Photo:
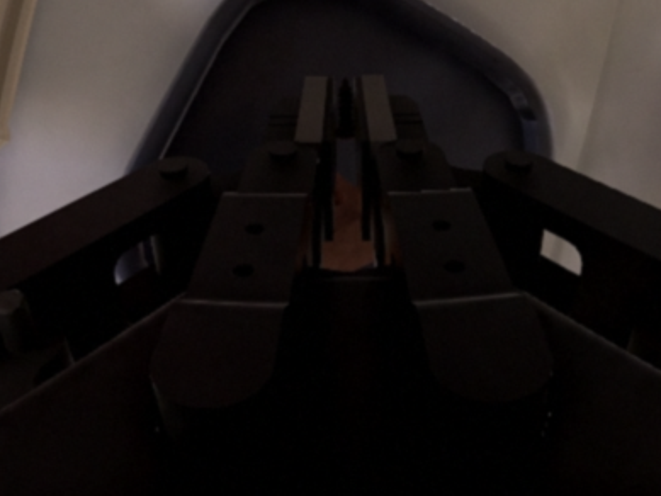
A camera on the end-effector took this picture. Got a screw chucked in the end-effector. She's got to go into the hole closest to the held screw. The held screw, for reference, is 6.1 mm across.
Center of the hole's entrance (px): [333, 197]
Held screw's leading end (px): [346, 137]
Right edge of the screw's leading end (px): [359, 137]
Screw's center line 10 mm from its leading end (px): [345, 96]
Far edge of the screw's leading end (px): [346, 134]
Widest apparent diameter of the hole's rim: 28 px
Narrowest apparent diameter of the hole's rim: 16 px

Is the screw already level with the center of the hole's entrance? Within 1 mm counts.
No
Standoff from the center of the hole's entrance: 15.7 mm
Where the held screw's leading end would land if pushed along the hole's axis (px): [346, 191]

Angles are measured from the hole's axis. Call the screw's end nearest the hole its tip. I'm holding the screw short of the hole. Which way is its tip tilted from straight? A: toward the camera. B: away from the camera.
A

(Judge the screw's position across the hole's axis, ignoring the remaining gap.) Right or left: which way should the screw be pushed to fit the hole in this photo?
It should be pushed to the left.

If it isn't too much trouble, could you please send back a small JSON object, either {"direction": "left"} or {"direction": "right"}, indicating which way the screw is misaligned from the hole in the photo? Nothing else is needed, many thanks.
{"direction": "right"}

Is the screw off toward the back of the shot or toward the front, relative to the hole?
Toward the back

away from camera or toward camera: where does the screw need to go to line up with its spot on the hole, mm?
toward camera, 2.7 mm
